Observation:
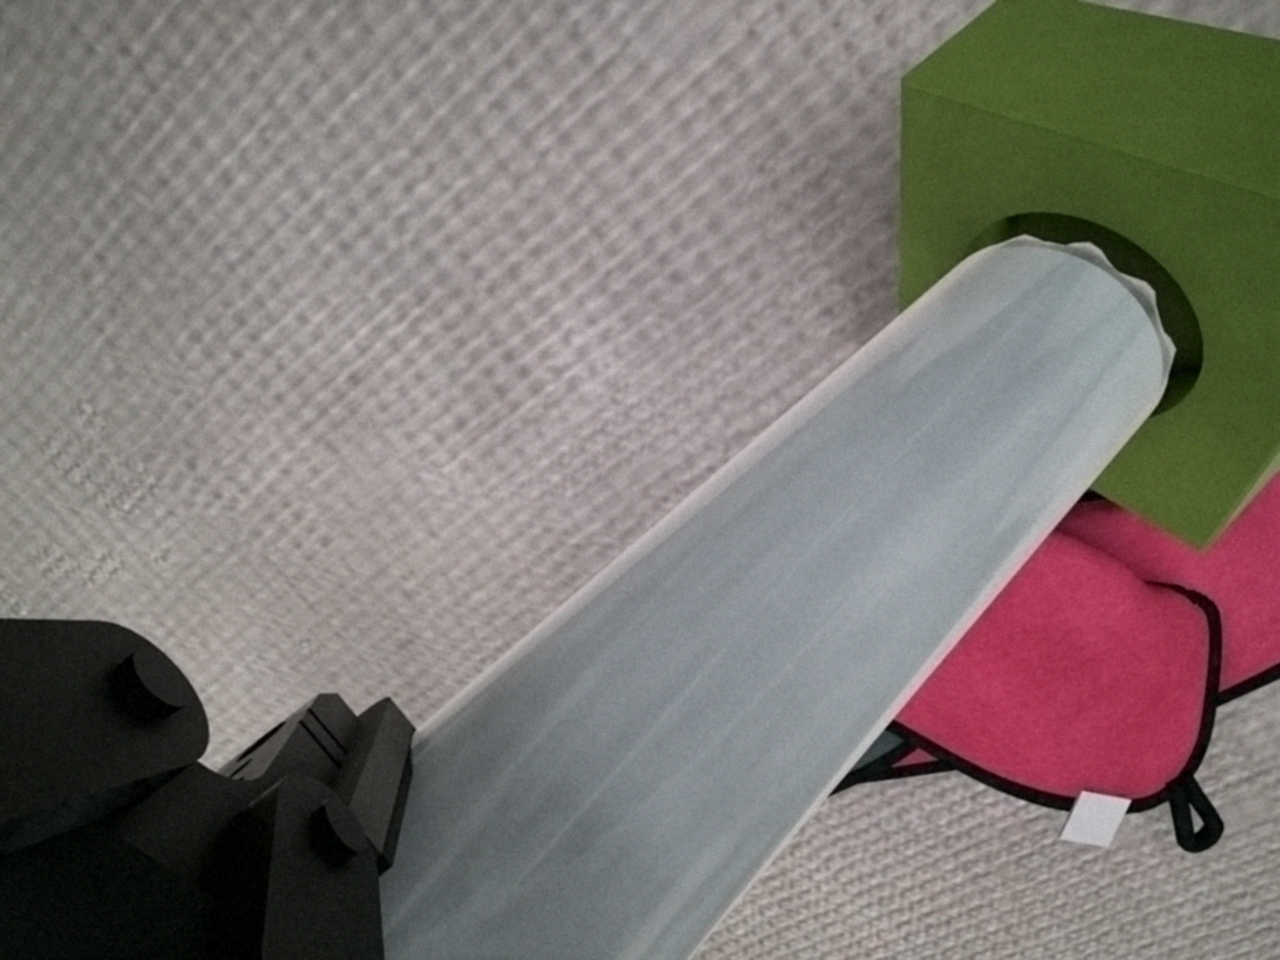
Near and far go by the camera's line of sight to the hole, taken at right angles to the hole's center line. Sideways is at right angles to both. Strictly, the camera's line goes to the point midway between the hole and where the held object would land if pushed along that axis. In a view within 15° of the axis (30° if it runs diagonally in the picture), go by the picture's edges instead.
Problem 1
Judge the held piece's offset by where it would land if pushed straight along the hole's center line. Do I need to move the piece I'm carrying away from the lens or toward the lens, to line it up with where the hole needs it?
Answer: I need to move it away from the lens.

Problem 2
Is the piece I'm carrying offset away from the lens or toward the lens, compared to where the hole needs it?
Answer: It's offset toward the lens.

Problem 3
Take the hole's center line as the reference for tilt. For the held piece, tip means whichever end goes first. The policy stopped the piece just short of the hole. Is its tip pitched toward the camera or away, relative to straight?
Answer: Its tip is pitched away from the camera.
